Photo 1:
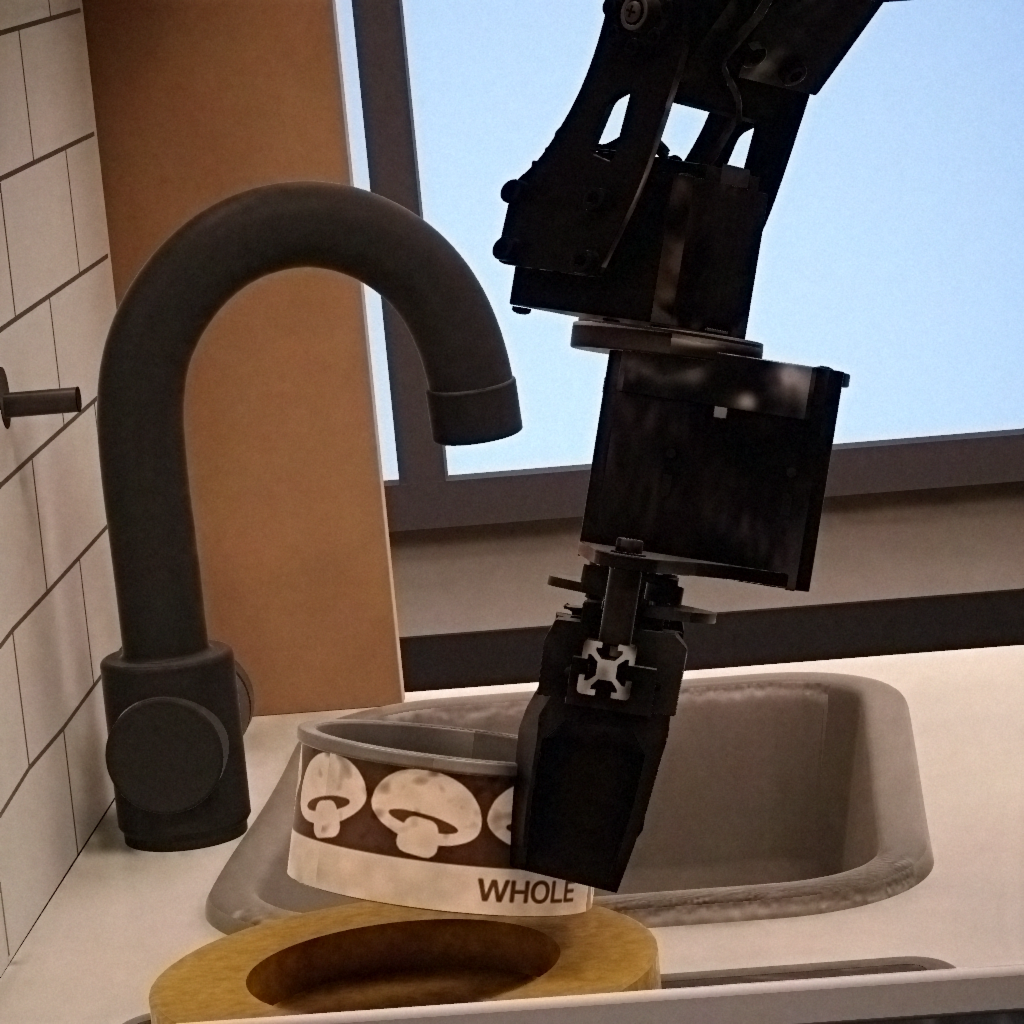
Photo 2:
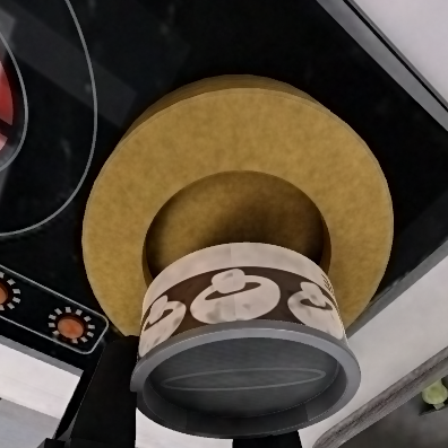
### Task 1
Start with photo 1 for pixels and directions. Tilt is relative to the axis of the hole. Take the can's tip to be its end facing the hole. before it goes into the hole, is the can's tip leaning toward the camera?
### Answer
yes
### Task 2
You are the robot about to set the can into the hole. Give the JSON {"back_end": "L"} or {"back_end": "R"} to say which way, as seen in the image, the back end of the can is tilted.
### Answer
{"back_end": "R"}
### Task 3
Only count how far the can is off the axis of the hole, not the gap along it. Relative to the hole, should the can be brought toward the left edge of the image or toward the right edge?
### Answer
It should be brought toward the left edge.
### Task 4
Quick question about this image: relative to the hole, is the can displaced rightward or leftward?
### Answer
It's displaced rightward.
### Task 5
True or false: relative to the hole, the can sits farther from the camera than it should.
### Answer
True
